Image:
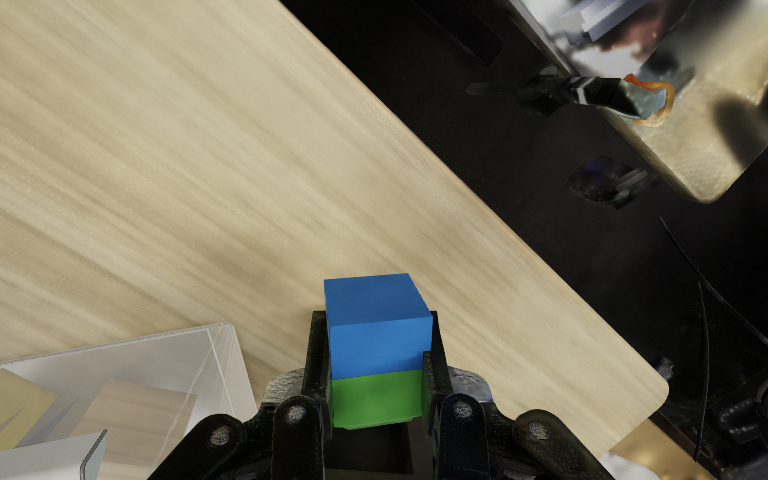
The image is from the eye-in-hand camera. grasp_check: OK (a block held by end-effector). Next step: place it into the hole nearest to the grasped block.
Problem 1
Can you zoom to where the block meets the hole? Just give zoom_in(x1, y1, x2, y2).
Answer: zoom_in(200, 150, 530, 480)
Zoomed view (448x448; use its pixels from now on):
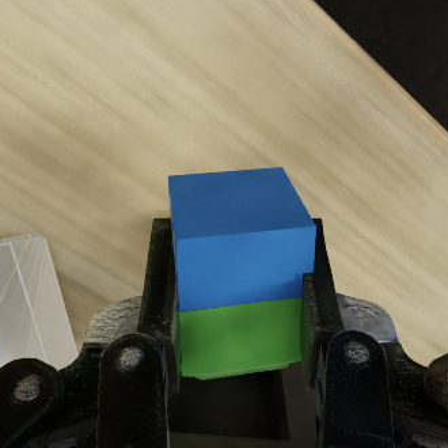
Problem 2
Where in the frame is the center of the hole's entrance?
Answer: [227, 385]
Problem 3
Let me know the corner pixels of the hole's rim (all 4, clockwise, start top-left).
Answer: [175, 340], [278, 349], [290, 440], [165, 431]
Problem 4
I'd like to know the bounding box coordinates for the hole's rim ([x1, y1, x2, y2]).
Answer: [165, 340, 290, 440]
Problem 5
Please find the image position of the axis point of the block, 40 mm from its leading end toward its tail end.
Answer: [235, 211]
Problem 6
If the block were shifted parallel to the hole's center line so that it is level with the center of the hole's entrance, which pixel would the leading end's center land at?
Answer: [227, 387]
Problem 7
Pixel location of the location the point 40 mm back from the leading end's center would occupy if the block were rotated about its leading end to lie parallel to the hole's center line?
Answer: [258, 211]
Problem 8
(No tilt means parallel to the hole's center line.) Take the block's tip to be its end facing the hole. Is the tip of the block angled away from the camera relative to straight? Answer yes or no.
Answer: yes
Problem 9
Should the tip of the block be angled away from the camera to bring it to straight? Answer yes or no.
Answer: no
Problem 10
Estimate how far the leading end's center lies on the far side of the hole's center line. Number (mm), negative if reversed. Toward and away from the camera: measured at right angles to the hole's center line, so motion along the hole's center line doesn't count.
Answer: -0.4
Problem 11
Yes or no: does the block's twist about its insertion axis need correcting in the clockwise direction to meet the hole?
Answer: Yes
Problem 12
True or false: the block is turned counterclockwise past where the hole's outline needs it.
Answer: True
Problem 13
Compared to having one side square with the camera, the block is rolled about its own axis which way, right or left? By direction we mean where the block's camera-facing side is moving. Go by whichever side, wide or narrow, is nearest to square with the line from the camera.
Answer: Right
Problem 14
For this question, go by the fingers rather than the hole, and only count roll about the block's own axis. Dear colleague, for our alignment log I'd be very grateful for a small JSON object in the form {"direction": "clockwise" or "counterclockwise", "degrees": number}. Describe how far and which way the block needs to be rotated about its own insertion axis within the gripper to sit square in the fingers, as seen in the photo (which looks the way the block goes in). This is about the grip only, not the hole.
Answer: {"direction": "clockwise", "degrees": 9}
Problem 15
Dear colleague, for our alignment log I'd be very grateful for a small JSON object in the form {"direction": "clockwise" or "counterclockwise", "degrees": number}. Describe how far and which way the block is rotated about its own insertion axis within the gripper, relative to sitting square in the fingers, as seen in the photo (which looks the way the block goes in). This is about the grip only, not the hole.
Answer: {"direction": "counterclockwise", "degrees": 9}
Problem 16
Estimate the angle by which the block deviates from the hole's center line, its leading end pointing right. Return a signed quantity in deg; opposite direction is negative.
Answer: 8
